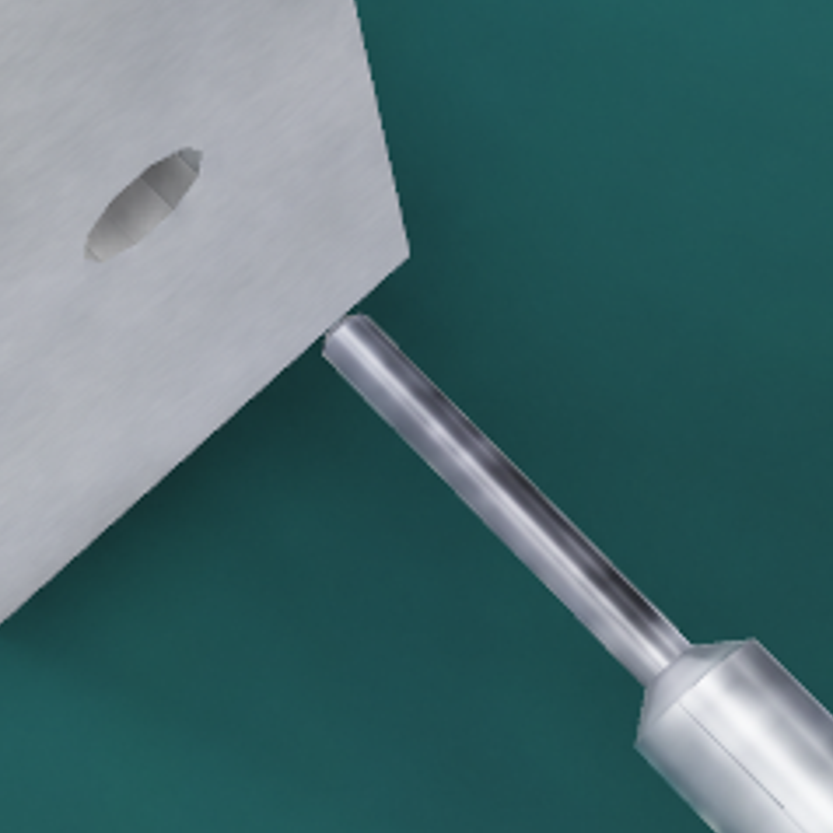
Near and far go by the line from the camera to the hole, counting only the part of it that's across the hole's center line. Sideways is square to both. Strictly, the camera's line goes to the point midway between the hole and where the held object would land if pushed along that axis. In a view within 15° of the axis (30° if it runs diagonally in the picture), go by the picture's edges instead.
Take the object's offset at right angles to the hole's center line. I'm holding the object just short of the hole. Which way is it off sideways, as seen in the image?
Right.
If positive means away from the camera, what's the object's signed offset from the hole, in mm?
-1 mm
